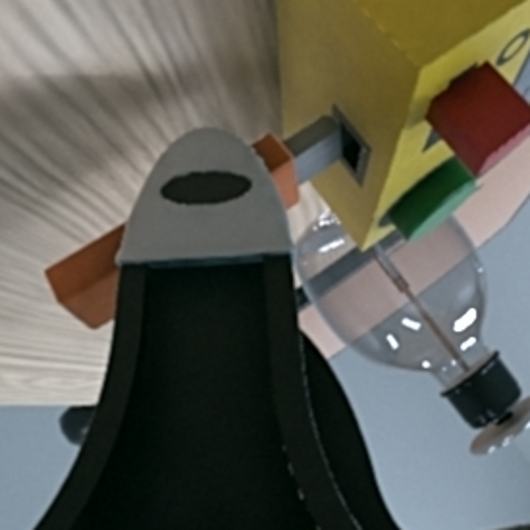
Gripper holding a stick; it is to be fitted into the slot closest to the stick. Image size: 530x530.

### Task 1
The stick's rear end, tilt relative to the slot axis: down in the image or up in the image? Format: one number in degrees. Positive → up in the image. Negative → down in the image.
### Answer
-1.5
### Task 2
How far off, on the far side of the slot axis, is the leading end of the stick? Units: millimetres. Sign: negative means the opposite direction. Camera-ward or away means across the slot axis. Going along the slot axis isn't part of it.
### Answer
-8
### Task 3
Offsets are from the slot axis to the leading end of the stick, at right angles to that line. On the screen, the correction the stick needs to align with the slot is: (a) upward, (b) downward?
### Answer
(b) downward
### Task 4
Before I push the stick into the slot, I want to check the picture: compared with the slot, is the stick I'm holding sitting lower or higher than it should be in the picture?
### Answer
higher
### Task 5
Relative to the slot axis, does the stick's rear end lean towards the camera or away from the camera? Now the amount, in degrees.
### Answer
Towards, 1.0 degrees
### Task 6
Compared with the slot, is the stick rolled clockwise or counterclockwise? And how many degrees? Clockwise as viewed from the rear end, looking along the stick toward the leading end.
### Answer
Counterclockwise, 9.2 degrees
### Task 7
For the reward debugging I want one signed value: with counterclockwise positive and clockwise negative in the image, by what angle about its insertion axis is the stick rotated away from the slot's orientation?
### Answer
9.2°
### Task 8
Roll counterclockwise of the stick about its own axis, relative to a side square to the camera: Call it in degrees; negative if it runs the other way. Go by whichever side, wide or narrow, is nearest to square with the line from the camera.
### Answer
+29.8
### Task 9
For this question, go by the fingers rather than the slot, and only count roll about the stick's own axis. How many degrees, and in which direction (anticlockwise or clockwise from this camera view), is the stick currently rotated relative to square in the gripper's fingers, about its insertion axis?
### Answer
10.1°, anticlockwise
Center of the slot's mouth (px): [348, 147]
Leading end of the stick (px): [336, 134]
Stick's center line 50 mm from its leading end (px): [151, 252]
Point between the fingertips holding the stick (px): [213, 161]
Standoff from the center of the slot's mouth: 3 mm
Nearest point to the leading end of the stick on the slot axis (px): [337, 154]
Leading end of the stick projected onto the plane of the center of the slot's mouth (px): [348, 127]
